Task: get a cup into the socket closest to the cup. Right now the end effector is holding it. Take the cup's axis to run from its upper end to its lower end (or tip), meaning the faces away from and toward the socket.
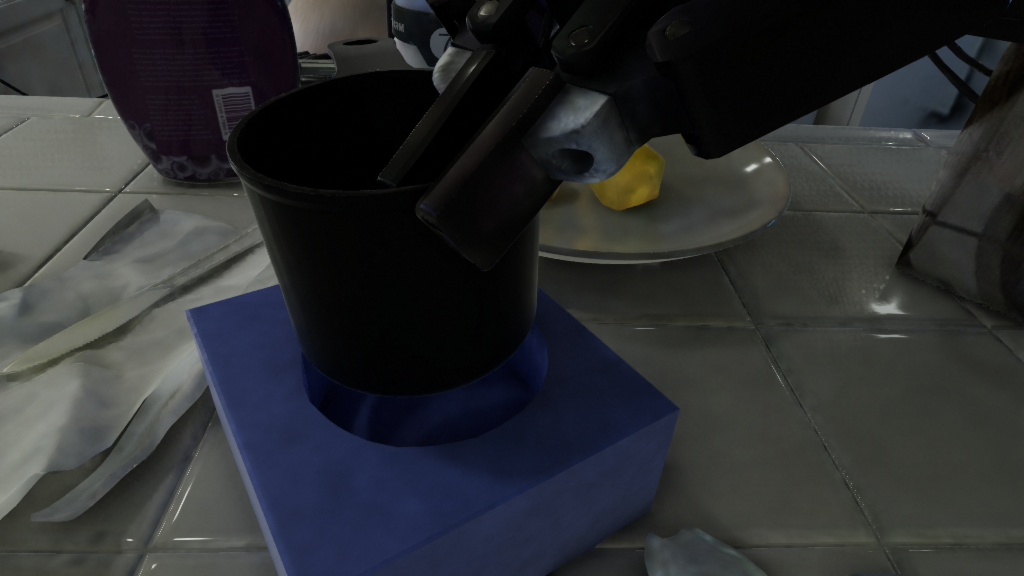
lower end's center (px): (417, 318)
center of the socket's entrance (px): (425, 351)
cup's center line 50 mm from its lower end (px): (398, 165)
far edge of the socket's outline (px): (422, 281)
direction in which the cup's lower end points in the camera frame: [0.01, 0.80, 0.60]
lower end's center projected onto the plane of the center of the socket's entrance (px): (418, 340)
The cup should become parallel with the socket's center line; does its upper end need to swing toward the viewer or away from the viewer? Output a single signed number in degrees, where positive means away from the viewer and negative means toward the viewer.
1
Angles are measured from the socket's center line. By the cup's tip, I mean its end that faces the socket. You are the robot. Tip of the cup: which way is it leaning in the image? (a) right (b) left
a
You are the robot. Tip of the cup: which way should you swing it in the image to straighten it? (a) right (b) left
b
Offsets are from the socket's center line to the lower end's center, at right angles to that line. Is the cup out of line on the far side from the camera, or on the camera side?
On the far side from the camera, 5.1 mm.
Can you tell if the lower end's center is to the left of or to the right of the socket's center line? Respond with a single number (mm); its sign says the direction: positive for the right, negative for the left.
-2.0
